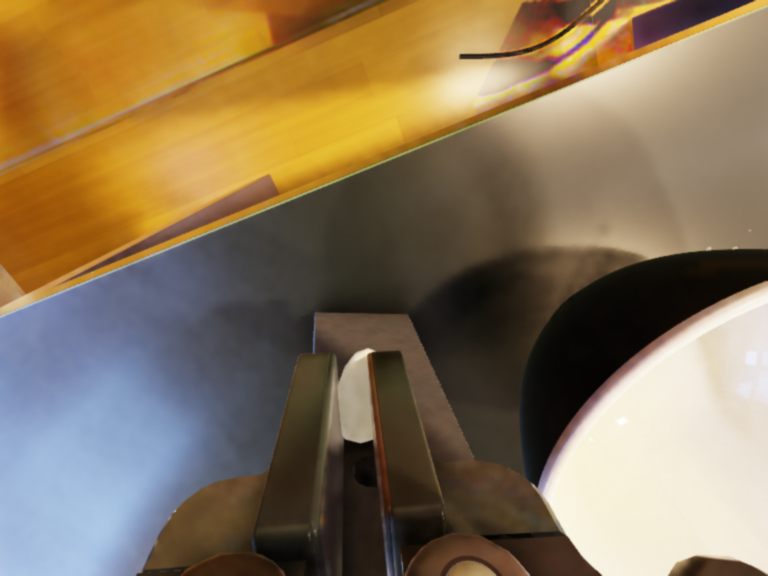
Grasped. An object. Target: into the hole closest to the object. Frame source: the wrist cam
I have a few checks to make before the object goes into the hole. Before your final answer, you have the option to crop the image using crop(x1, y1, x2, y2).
crop(190, 286, 480, 576)
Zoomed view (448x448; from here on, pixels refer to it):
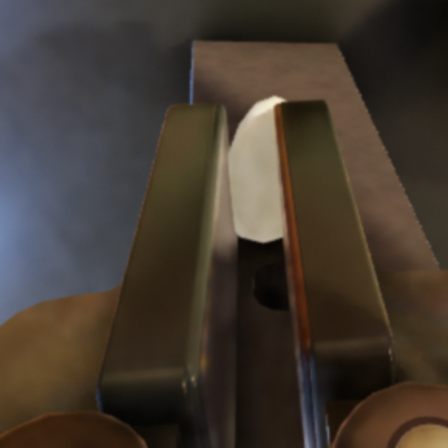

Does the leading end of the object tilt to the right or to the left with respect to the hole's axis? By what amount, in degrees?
Right, 1°

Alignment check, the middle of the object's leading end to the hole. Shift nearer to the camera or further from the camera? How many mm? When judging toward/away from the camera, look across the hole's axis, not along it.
Nearer, 2.8 mm

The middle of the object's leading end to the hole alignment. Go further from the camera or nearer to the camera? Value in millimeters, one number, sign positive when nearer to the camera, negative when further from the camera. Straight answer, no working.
2.8

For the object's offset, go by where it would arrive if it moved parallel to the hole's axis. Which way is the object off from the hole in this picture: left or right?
left

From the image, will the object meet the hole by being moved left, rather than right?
No

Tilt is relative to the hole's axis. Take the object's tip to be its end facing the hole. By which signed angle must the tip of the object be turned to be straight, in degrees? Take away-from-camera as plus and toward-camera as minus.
+7°

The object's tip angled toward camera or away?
toward

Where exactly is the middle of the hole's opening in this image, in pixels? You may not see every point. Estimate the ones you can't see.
[316, 283]

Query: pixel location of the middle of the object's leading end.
[263, 241]

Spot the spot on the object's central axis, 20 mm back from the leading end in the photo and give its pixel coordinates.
[275, 102]

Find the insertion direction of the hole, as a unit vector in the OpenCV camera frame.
[-0.10, 0.92, 0.39]

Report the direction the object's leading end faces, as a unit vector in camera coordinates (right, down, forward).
[-0.09, 0.96, 0.27]

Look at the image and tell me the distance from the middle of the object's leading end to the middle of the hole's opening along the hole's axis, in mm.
2.9 mm

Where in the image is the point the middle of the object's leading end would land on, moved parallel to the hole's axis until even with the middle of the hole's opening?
[261, 257]
